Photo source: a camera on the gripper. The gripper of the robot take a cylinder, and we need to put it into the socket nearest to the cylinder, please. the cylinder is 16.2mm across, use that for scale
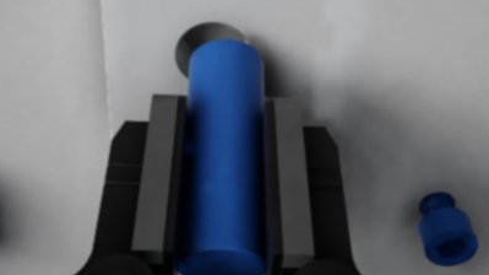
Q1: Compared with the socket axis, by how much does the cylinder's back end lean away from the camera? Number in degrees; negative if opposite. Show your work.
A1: Leading end at (226, 63)
30 mm back along its center line: (223, 179)
If it were straight, that would be at (226, 150)
The difference has a component of 32.1 px further from the camera
At about 4.02 px/mm, that's 32.1 / 4.02 = 8.0 mm
Its back end leans asin(8.0 / 30) = 15° that way, so its leading end points nearer to the camera
Answer: +15
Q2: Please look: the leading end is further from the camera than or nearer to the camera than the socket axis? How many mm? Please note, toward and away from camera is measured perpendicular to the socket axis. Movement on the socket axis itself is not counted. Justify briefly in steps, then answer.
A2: Leading end at (226, 63), socket at (213, 55)
Gap along the axis ≈ 3.0 mm
Pushed straight in, it lands at (226, 55)
Its miss has a component of 0.3 px nearer to the camera
Scale that way ≈ 3.82 px/mm
Offset = 0.3 / 3.82 = 0.1 mm
Answer: 0.1 mm nearer
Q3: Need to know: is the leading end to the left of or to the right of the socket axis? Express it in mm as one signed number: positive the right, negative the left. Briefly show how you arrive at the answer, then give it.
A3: Leading end at (226, 63), socket at (213, 55)
Gap along the axis ≈ 3.0 mm
Pushed straight in, it lands at (226, 55)
Its miss has a component of 13.3 px to the right
Scale that way ≈ 4.5 px/mm
Offset = 13.3 / 4.5 = 3.0 mm
Answer: +3.0
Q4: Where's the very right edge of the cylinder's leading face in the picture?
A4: (263, 64)
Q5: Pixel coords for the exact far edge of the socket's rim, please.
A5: (213, 87)
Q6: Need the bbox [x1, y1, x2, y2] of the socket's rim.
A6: [175, 22, 251, 86]
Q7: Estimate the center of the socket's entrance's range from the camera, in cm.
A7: 16.7 cm
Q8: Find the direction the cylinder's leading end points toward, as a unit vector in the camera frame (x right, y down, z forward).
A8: [0.02, -0.77, 0.63]
